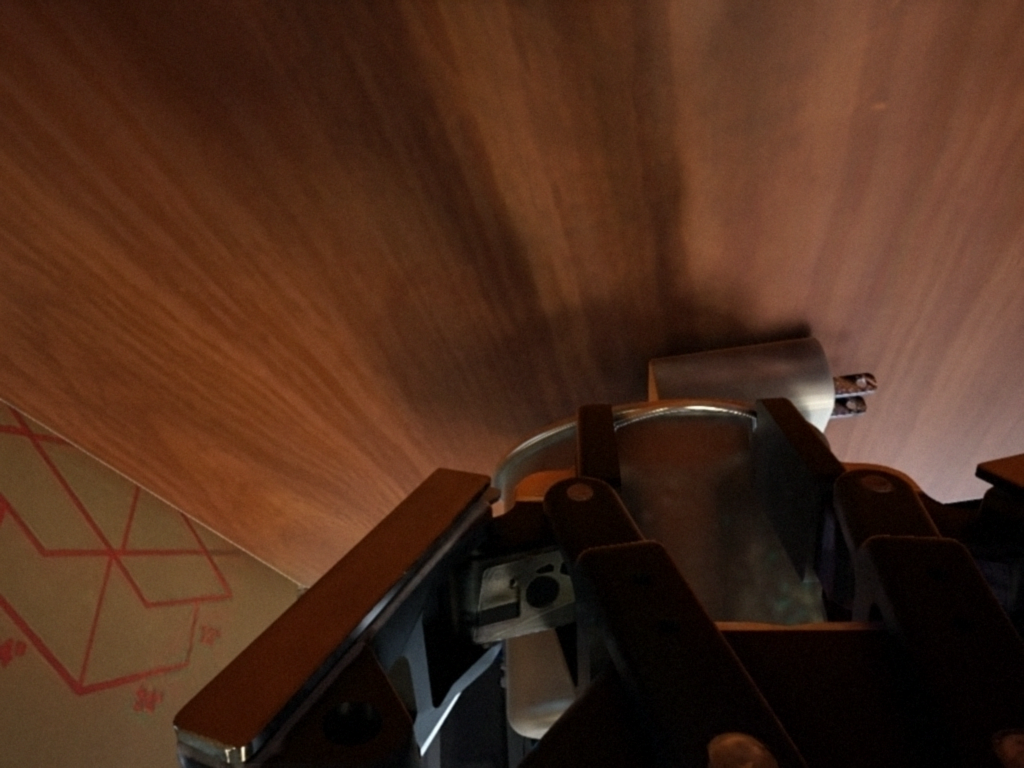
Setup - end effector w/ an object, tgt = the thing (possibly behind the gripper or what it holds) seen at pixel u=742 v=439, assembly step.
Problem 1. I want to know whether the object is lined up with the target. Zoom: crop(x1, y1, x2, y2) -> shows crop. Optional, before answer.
crop(430, 180, 1000, 750)
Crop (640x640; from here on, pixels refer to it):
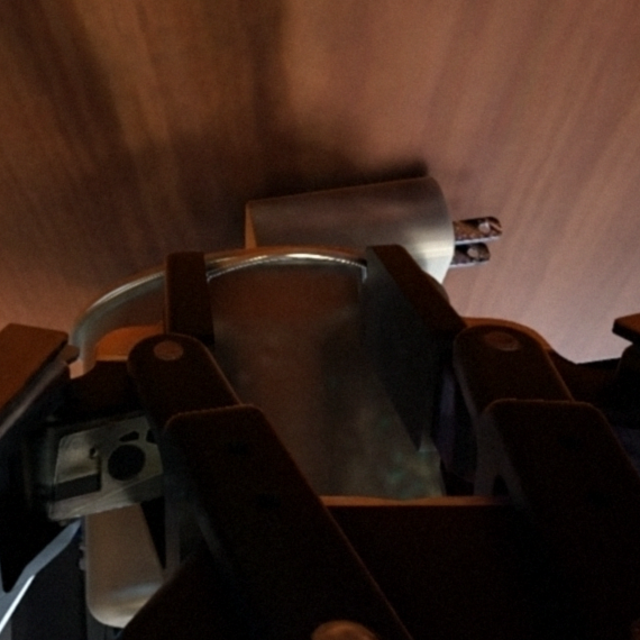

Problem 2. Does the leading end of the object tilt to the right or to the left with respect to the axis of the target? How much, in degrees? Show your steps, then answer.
Leading end at (253,329)
20 mm back along its center line: (262,404)
If it were straight, that would be at (266,402)
The difference has a component of 5.2 px to the left
At about 4.05 px/mm, that's 5.2 / 4.05 = 1.3 mm
Its back end leans asin(1.3 / 20) = 4° that way, so its leading end points to the right
=> 4 deg right

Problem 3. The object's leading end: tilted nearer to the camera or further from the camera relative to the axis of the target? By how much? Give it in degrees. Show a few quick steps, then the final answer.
If it were straight, the object would be seen about 66° from end-on
It's seen about 69° from end-on
Its back end leans 69 - 66 = 3° further from the camera, so its leading end points nearer to the camera
=> 3 deg nearer

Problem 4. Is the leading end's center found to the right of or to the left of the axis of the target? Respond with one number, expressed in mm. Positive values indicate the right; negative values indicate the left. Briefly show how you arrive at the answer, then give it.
Leading end at (253,329), target at (350,291)
Gap along the axis ≈ 6.0 mm
Pushed straight on, it lands at (249,309)
Its miss has a component of 102.5 px to the left
Scale that way ≈ 3.91 px/mm
Offset = 102.5 / 3.91 = 26.2 mm
=> -26.2

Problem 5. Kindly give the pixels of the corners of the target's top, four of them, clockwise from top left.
(258,275), (457,250), (434,305), (257,327)

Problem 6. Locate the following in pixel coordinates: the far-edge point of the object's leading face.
(274,385)

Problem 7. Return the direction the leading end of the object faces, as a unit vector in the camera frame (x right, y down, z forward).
[-0.02, -0.88, 0.48]
